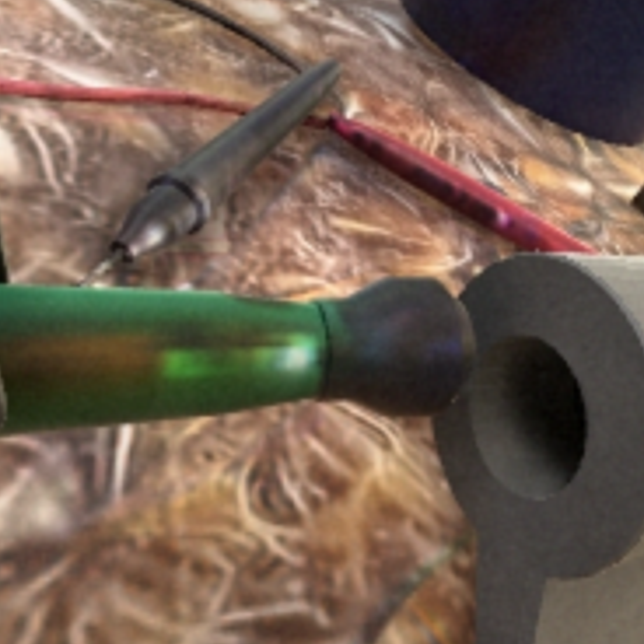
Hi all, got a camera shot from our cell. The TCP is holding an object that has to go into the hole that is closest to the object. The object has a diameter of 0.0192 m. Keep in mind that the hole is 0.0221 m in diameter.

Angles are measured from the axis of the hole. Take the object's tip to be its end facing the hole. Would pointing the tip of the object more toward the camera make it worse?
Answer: Yes
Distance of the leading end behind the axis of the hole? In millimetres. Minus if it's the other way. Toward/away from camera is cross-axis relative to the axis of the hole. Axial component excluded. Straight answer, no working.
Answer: 8
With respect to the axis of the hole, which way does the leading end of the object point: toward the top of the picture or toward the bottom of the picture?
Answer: down
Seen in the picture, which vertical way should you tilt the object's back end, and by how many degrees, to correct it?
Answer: Down, 2°
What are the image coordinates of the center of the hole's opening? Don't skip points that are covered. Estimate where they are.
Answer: [522, 416]
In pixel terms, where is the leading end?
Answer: [450, 346]
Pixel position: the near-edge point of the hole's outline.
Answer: [586, 413]
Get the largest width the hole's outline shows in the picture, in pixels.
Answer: 167
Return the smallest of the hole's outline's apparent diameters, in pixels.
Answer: 115
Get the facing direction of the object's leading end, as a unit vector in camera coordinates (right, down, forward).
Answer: [0.87, -0.05, 0.49]
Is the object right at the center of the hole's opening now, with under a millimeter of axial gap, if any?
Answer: no
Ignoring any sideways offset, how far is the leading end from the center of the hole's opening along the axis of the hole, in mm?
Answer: 4 mm
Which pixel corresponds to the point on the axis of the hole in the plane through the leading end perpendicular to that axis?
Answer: [497, 420]
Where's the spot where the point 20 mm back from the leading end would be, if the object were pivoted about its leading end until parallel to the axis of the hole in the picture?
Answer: [319, 355]
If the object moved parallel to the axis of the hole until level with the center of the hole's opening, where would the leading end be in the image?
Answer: [474, 344]
